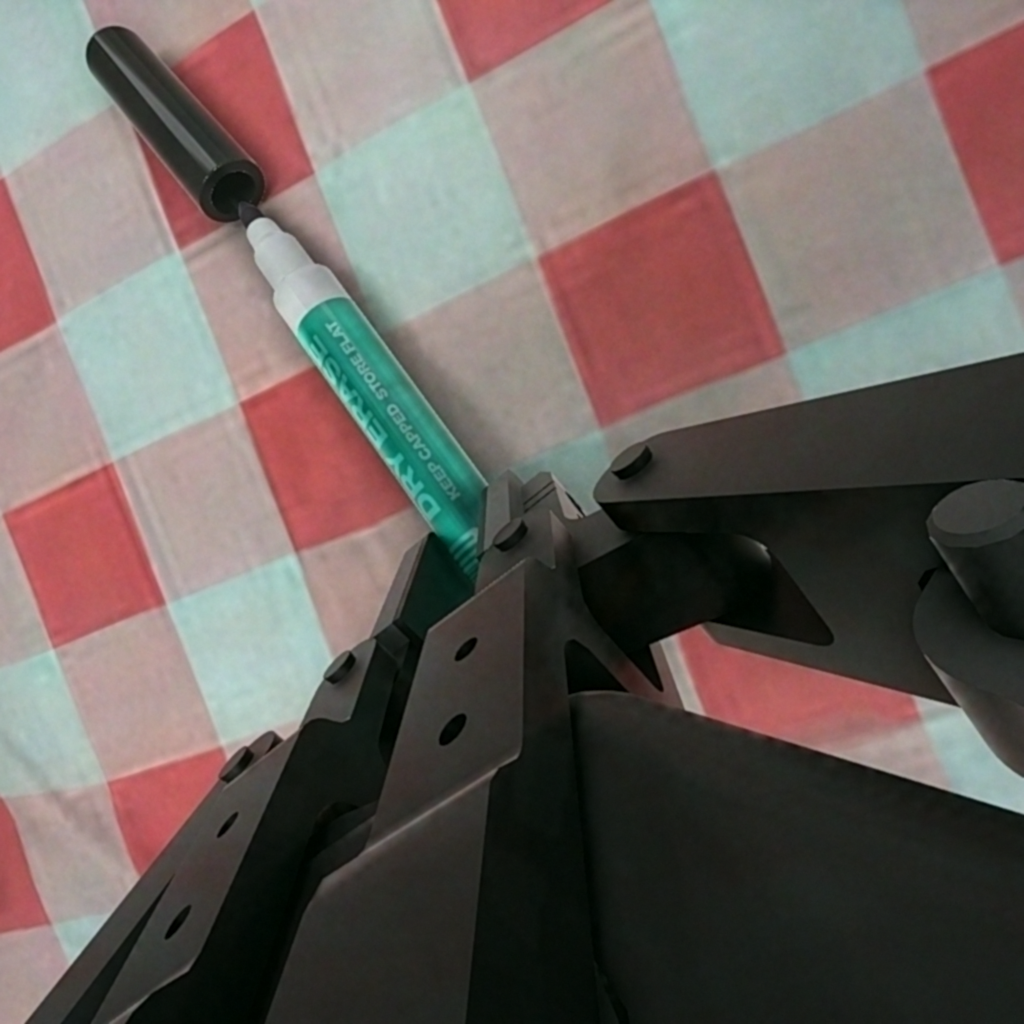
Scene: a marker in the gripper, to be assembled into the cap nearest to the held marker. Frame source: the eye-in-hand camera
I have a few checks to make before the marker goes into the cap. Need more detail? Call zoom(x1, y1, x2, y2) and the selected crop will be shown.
zoom(190, 130, 370, 310)
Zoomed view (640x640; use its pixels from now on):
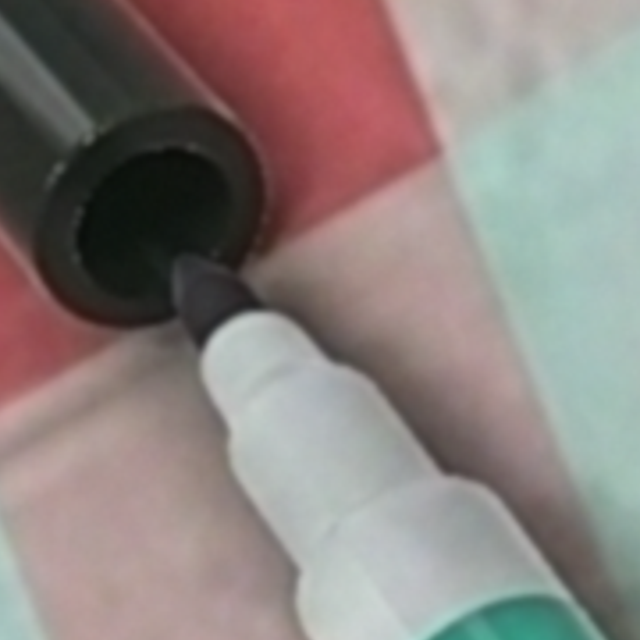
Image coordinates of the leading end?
(184, 262)
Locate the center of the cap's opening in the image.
(157, 225)
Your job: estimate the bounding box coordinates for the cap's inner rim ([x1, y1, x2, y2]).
[76, 148, 233, 298]
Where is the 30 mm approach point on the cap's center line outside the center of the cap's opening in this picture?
(451, 568)
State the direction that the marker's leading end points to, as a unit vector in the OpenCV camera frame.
[-0.59, -0.80, 0.14]
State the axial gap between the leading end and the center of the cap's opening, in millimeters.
1.7
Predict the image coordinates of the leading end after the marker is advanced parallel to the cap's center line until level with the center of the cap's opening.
(168, 243)
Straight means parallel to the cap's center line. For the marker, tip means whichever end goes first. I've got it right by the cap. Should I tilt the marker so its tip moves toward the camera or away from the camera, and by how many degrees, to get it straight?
Tip toward the camera, 4°
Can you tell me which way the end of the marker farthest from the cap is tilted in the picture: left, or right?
Left
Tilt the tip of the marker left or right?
Left
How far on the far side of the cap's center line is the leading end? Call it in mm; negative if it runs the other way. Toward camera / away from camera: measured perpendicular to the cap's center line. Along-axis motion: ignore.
1.7
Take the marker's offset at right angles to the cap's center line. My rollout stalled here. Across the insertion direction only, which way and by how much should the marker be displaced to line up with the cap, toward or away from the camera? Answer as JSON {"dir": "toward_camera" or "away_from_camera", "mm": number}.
{"dir": "toward_camera", "mm": 1.7}
